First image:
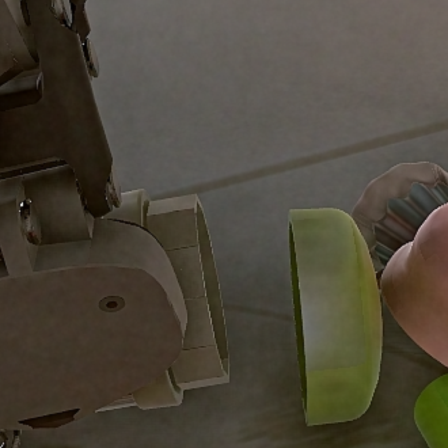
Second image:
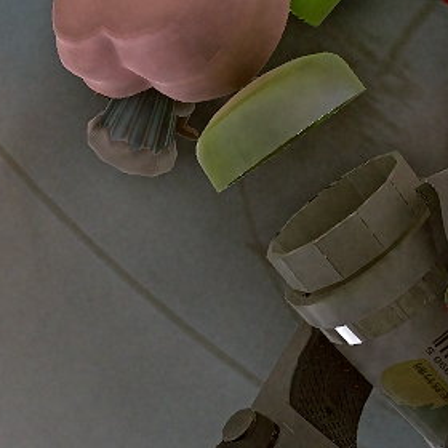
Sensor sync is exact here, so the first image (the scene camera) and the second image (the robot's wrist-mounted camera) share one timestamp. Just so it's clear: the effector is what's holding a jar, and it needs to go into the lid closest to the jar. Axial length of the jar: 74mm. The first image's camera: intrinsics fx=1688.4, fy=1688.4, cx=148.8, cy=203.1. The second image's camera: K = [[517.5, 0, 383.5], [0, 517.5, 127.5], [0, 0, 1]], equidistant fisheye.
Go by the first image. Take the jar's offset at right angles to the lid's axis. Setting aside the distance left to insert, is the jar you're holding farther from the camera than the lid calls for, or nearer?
Nearer
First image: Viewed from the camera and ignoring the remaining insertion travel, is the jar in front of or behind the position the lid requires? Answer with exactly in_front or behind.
in_front
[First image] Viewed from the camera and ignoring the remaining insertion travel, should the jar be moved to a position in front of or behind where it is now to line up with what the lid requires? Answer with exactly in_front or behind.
behind
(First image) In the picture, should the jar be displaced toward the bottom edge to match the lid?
Yes
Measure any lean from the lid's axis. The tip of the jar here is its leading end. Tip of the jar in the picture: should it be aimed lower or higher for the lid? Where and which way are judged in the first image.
lower
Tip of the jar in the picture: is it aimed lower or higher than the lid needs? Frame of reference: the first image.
higher
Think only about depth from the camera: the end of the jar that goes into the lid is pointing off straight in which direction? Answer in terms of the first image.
Toward the camera
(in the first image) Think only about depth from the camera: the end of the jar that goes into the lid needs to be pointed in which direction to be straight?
Away from the camera
